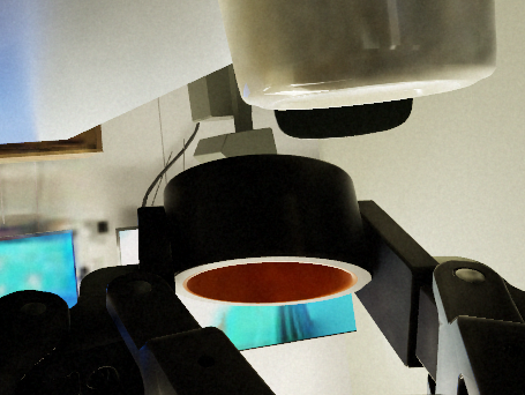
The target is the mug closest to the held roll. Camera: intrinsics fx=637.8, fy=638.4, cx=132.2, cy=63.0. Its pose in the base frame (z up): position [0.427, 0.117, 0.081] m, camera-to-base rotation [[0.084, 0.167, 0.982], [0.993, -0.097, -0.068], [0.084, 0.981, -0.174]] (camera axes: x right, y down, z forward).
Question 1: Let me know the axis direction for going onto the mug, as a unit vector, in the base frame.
[0.00, 0.00, -1.00]
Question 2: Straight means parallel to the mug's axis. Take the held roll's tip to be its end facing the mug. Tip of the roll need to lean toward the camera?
Yes
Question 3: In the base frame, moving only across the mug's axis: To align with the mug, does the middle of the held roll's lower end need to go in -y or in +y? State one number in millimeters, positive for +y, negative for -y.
+28
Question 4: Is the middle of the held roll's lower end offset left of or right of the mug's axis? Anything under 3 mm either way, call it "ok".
Left
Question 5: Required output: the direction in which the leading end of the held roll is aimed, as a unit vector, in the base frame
[0.39, 0.06, -0.92]
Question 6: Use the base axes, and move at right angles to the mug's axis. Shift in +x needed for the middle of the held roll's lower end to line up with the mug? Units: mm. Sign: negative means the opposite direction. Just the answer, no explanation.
-3
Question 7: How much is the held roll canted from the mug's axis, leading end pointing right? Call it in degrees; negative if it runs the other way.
-0.9
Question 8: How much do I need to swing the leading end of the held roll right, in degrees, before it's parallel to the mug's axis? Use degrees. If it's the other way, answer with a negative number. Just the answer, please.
+0.9
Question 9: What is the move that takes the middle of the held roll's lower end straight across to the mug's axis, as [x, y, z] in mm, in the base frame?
[-3.4, 28.4, 0.0]
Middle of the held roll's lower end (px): (256, 191)
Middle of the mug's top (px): (362, 96)
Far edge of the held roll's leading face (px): (266, 221)
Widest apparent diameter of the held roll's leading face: 190 px
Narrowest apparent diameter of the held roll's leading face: 68 px
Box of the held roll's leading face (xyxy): [163, 152, 353, 221]
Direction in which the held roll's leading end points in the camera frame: [0.01, -0.84, 0.54]
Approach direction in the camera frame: [-0.08, -0.98, 0.17]
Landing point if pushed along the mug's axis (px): (246, 108)
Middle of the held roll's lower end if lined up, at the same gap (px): (375, 181)
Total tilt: 23.2°
